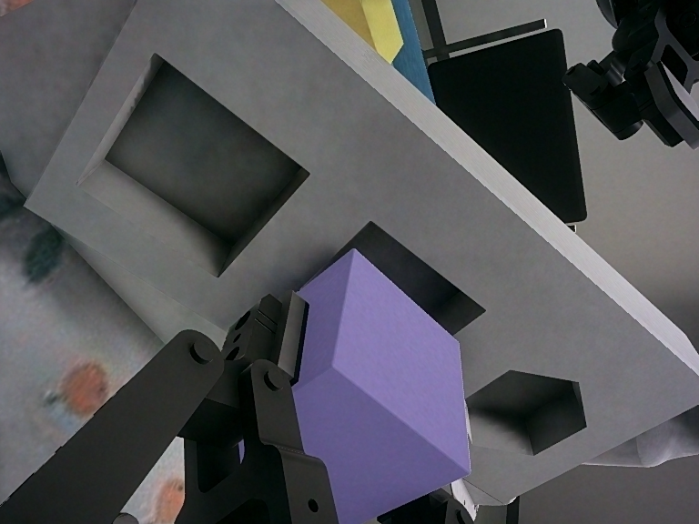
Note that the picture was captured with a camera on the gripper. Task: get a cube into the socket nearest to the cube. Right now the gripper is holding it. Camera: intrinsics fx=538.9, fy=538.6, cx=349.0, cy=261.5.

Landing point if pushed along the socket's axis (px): (354, 327)
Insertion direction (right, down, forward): [0.07, -0.56, 0.82]
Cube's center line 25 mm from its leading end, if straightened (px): (348, 391)
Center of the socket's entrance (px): (377, 312)
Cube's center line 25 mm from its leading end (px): (345, 390)
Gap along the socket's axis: 3.7 mm
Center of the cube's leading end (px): (354, 335)
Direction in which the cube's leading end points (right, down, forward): [0.11, -0.56, 0.82]

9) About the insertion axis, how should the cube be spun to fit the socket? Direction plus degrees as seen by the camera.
CCW 5°

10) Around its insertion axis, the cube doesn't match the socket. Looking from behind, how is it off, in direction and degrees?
Clockwise by 5°

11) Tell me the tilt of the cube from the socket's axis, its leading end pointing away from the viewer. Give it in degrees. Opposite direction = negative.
0

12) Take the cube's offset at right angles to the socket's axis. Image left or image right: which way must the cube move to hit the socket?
Image right

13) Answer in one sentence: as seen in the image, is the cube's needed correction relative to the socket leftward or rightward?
Its needed correction is rightward.

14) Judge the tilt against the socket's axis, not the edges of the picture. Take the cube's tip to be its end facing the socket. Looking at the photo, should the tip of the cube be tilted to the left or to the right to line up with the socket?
To the left.

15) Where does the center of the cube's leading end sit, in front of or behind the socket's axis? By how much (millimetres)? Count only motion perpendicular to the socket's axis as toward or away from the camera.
7.4 mm behind

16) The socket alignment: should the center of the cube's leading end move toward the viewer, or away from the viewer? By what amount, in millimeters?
7.4 mm toward
